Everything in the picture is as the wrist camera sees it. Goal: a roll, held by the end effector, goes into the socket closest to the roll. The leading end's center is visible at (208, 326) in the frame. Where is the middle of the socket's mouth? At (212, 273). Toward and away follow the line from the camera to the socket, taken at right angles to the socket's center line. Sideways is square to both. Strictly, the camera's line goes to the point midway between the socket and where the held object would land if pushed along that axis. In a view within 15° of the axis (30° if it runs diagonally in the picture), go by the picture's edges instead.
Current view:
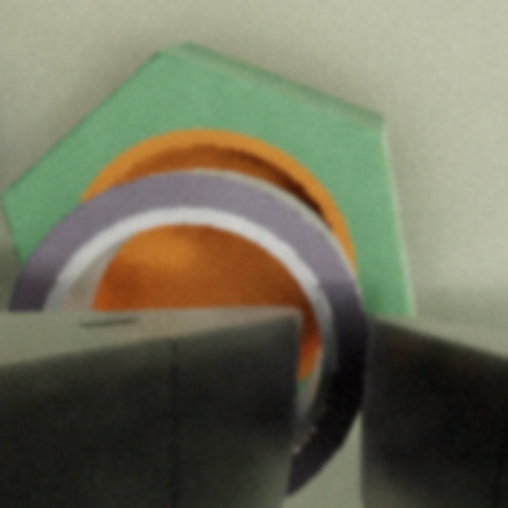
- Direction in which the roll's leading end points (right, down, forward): [-0.07, -0.17, 0.98]
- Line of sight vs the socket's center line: 21 deg
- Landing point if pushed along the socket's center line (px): (257, 238)
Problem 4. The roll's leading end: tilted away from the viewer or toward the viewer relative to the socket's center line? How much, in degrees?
Away, 11 deg
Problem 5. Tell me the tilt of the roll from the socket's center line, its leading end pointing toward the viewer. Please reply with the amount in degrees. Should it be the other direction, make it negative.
-11
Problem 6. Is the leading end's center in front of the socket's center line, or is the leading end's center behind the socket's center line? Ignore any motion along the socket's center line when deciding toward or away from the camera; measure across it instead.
In front
